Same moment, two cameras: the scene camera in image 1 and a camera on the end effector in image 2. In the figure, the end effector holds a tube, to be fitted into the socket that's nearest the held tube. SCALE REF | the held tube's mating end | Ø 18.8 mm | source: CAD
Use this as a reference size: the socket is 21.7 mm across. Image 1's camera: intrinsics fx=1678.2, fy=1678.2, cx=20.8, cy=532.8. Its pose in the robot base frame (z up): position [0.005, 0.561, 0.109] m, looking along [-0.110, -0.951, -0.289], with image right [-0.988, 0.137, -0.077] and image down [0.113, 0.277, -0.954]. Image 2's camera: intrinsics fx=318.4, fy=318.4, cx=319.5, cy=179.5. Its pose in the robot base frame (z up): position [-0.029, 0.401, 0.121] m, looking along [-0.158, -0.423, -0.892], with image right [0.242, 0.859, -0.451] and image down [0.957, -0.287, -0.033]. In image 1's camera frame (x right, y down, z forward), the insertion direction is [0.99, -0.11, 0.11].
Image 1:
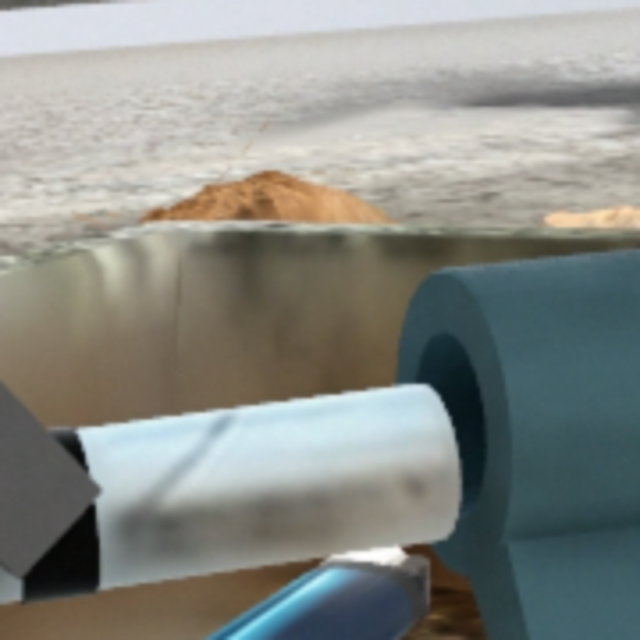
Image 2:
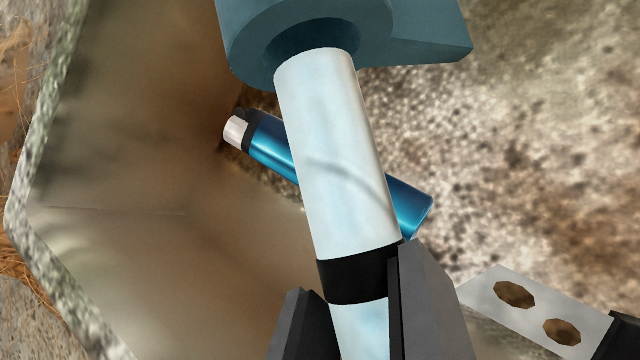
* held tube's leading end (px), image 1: [432, 461]
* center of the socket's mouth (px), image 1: [448, 425]
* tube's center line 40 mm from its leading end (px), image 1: [102, 509]
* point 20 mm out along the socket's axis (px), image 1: [282, 443]
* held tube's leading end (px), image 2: [312, 70]
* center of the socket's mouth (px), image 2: [312, 52]
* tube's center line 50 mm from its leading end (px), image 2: [369, 283]
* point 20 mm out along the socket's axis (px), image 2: [335, 139]
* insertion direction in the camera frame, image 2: [-0.24, -0.96, 0.16]
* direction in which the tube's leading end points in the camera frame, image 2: [-0.25, -0.96, 0.12]
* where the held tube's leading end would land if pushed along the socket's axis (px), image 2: [311, 66]
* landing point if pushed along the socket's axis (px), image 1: [439, 460]
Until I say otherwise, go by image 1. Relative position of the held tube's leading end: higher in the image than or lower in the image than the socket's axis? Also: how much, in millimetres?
lower, 4.1 mm
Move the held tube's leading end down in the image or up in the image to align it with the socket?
up
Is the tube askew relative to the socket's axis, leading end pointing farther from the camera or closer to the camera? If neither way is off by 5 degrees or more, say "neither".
neither
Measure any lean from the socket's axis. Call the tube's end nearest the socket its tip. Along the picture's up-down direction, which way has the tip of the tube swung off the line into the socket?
Upward
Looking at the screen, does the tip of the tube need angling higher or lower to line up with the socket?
Lower
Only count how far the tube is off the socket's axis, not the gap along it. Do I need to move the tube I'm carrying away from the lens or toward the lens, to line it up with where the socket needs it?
I need to move it toward the lens.
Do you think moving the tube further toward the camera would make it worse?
No
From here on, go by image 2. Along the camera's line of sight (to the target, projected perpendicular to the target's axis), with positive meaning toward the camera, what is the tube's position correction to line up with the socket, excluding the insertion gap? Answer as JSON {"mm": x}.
{"mm": 5.8}
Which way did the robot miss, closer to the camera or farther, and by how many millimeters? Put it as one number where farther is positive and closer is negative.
+5.8 mm
